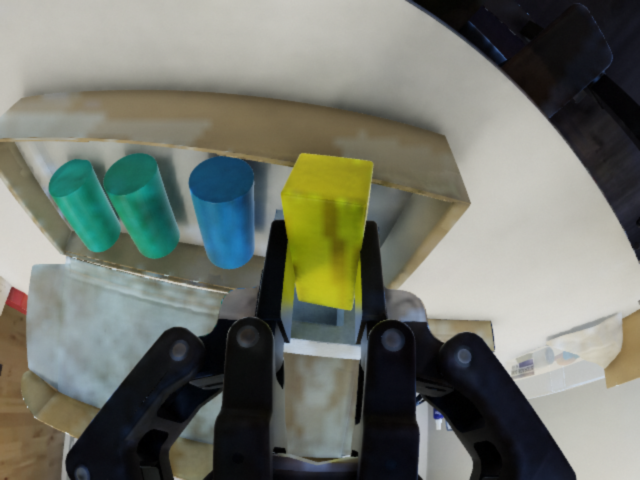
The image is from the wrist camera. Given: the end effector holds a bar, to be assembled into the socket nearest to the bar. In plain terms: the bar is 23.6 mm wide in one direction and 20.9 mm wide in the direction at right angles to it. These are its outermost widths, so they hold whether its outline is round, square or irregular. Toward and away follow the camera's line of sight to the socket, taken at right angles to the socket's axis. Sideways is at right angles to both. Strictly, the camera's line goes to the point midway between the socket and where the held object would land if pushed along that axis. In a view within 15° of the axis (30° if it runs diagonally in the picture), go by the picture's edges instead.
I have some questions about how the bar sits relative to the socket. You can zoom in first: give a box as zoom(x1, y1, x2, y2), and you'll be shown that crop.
zoom(180, 130, 440, 390)
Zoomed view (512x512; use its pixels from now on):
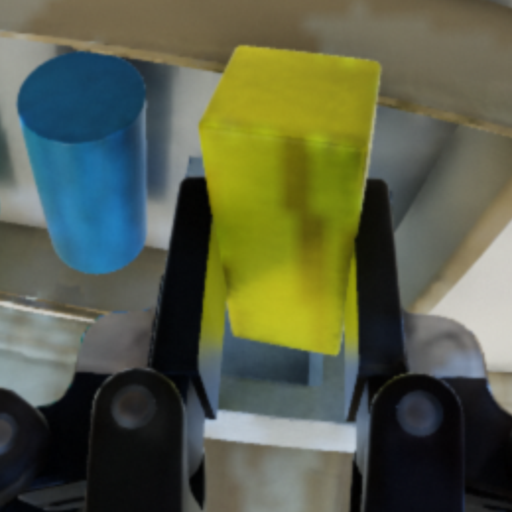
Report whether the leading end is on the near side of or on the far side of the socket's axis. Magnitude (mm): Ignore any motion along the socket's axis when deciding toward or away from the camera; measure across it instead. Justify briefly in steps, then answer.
Leading end at (294, 307), socket at (267, 331)
Gap along the axis ≈ 13.9 mm
Pushed straight in, it lands at (282, 330)
Its miss has a component of 6.6 px to the far side
Scale that way ≈ 3.72 px/mm
Offset = 6.6 / 3.72 = 1.8 mm
Answer: 1.8 mm to the far side
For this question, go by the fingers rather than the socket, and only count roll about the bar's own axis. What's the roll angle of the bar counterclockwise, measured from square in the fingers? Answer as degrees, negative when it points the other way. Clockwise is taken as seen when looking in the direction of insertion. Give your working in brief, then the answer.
Across its leading end, its midline runs from (243, 298) to (346, 316)
Square in the fingers, that would run from (241, 306) to (346, 308)
So it's rolled about 11° clockwise
Answer: -11
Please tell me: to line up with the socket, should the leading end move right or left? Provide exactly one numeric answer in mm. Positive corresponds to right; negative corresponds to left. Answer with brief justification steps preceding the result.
Leading end at (294, 307), socket at (267, 331)
Gap along the axis ≈ 13.9 mm
Pushed straight in, it lands at (282, 330)
Its miss has a component of 13.0 px right
Scale that way ≈ 4.1 px/mm
Offset = 13.0 / 4.1 = 3.2 mm
Answer: -3.2
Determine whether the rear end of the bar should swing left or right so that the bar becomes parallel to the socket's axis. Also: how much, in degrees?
13 degrees right
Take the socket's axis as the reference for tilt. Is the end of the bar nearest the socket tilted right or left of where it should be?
right
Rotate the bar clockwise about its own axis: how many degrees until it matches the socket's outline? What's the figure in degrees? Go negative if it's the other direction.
-9
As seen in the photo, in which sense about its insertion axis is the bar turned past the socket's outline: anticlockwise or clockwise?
clockwise
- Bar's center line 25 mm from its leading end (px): (294, 238)
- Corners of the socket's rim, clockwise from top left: (216, 276), (325, 292), (322, 387), (203, 372)
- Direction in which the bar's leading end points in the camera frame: [0.02, 0.64, 0.76]
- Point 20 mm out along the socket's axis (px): (283, 296)
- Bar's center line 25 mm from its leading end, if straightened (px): (321, 252)
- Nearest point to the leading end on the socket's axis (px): (278, 307)
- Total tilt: 13 degrees
